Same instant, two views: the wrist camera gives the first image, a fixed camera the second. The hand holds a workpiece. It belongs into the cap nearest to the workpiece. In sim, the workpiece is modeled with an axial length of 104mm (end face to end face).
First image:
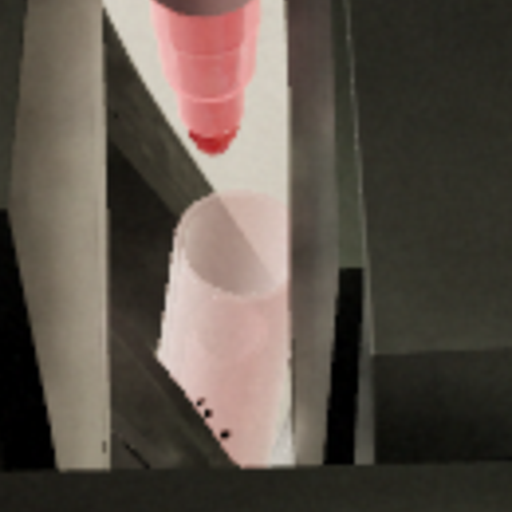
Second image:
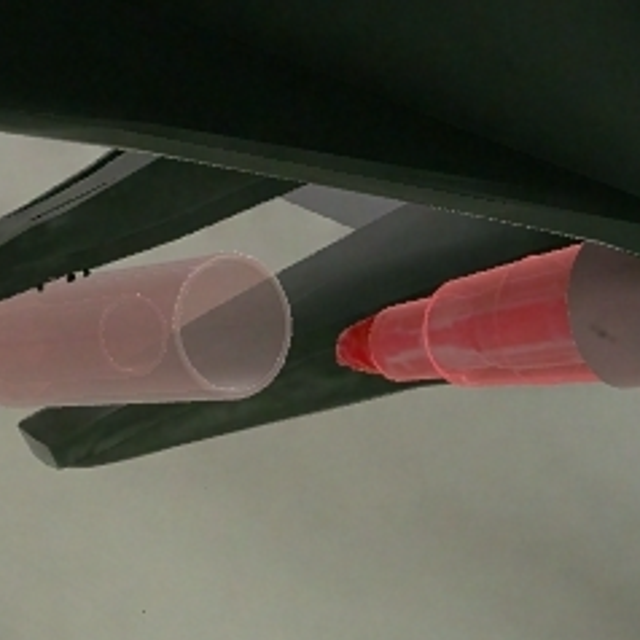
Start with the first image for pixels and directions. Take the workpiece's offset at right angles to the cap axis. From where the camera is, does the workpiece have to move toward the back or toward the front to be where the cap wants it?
front

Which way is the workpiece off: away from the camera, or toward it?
away

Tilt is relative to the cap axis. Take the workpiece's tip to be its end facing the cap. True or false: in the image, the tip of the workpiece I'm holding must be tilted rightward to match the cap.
False

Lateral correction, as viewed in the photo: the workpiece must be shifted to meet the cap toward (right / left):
Right

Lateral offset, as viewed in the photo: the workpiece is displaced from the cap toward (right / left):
Left

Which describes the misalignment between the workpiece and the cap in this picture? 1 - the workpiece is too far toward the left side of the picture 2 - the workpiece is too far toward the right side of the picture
1
